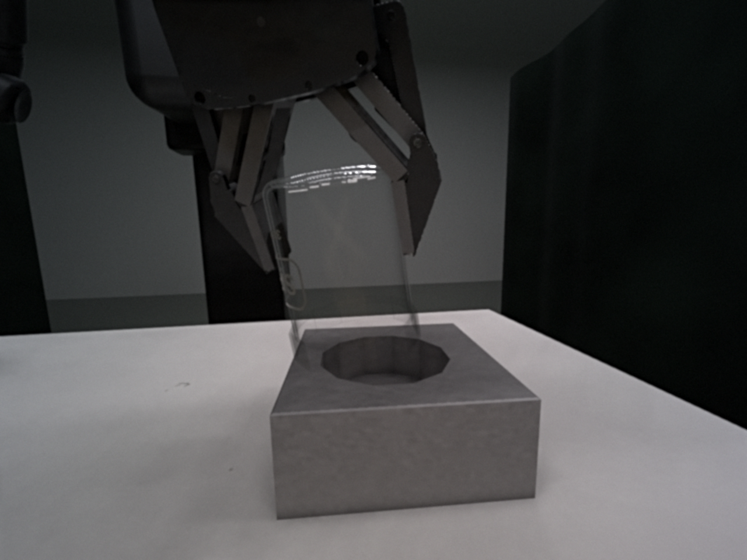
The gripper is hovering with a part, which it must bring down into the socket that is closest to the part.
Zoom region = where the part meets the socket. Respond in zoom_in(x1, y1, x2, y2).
zoom_in(200, 170, 520, 490)
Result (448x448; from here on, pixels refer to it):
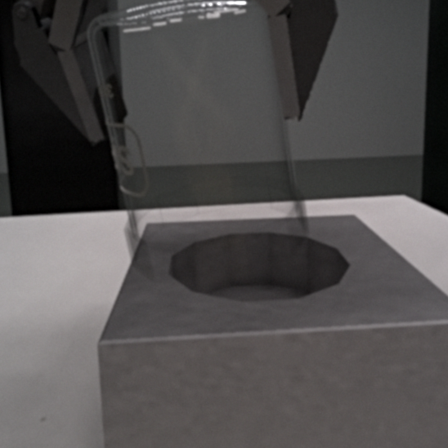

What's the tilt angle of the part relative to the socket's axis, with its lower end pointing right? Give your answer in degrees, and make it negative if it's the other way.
8

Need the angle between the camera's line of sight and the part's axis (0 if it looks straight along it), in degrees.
66°

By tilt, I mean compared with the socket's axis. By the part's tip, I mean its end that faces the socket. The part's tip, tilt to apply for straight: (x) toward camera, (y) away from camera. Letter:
x

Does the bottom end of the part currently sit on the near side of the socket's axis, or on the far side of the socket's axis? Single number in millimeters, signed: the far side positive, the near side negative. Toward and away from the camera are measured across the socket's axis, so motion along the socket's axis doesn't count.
3

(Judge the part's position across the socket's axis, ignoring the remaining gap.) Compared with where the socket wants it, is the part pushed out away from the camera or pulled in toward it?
Pushed out

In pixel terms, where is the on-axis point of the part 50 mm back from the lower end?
x=200, y=128

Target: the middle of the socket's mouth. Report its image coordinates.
x=257, y=260

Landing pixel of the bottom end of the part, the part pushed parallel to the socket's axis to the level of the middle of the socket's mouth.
x=221, y=258

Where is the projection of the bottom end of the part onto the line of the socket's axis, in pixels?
x=257, y=241

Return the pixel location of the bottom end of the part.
x=220, y=240
